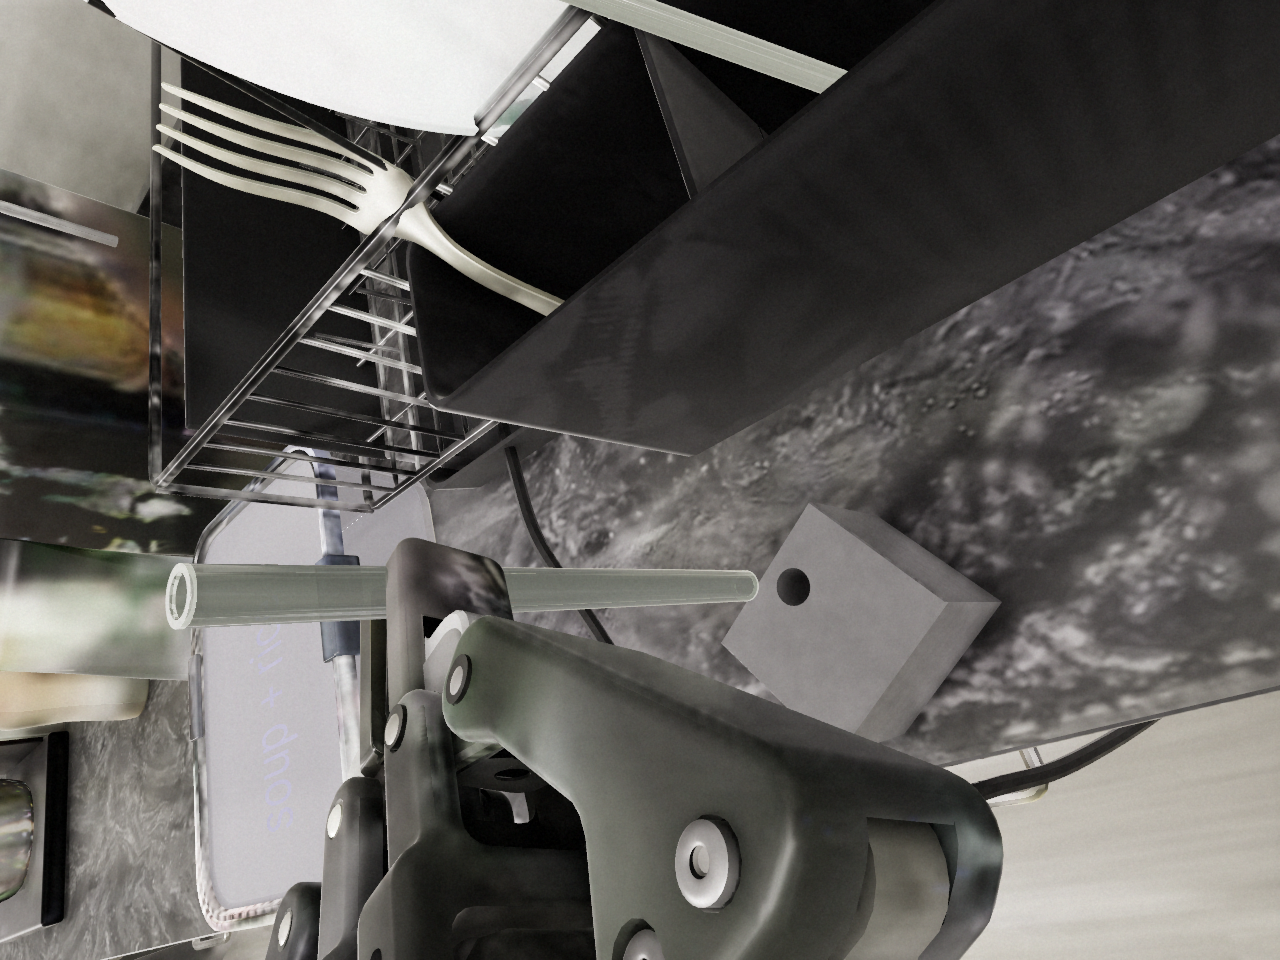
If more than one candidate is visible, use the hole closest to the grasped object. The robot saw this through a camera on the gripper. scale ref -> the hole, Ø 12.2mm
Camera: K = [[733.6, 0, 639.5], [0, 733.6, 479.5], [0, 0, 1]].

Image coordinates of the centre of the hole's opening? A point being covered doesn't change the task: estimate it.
(793, 586)

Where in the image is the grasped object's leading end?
(745, 585)

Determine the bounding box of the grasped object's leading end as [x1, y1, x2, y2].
[732, 570, 758, 601]

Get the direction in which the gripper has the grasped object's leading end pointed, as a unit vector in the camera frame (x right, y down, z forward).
[0.64, 0.10, 0.76]

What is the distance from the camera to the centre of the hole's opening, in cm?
24.6 cm

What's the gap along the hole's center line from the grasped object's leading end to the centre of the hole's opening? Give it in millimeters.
15.9 mm

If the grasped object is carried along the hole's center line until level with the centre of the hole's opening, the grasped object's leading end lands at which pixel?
(771, 586)

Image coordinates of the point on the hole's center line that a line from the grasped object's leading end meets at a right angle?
(767, 586)

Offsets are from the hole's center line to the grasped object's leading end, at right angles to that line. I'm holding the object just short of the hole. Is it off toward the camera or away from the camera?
It's off away from the camera.

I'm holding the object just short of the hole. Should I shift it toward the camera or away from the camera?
I should shift it toward the camera.

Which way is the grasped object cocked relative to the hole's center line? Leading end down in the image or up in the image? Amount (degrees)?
up, 1.5 degrees

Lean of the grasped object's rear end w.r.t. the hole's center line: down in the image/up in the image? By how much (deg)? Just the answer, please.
down, 1.5 degrees

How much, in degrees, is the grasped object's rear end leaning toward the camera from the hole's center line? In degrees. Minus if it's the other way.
1.2

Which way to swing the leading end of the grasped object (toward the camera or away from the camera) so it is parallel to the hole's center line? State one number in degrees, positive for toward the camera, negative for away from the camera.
1.2
